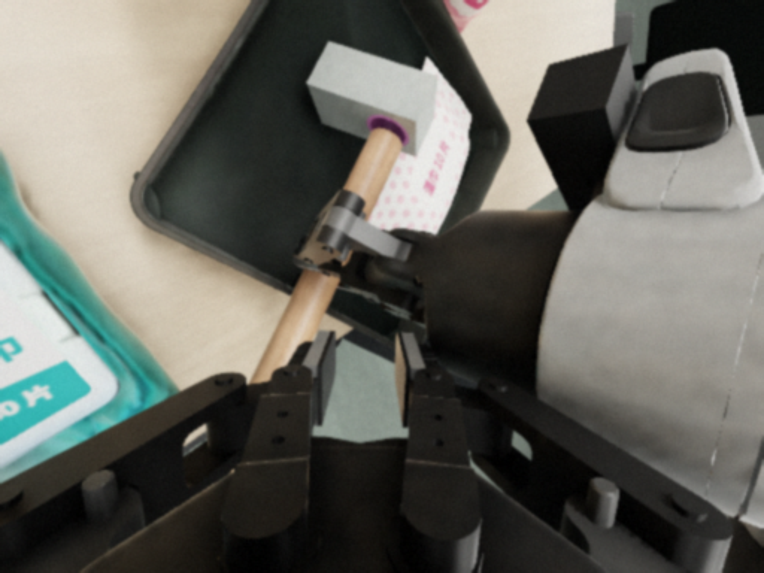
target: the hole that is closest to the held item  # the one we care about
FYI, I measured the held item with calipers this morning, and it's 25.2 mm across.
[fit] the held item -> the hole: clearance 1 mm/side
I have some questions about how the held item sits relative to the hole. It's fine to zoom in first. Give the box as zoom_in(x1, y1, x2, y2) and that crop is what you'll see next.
zoom_in(310, 90, 460, 240)
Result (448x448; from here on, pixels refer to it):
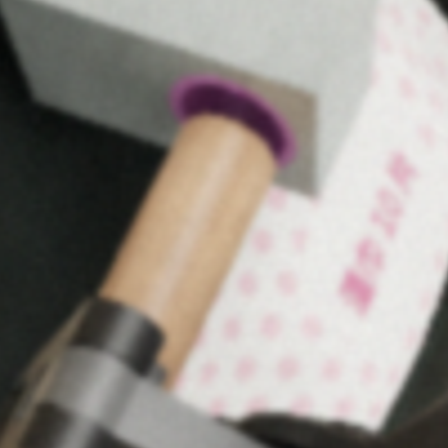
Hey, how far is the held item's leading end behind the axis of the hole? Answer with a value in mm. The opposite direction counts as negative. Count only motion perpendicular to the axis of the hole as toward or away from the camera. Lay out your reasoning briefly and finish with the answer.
Leading end at (230, 146), hole at (232, 124)
Gap along the axis ≈ 2.5 mm
Pushed straight in, it lands at (235, 138)
Its miss has a component of 10.4 px away from the viewer
Scale that way ≈ 2.17 px/mm
Offset = 10.4 / 2.17 = 4.8 mm
Answer: 4.8
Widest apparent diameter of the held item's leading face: 103 px
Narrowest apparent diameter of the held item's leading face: 54 px
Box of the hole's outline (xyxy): [180, 84, 285, 162]
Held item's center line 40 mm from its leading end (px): (163, 286)
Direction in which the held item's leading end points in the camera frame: [0.40, -0.90, 0.17]
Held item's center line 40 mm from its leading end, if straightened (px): (162, 287)
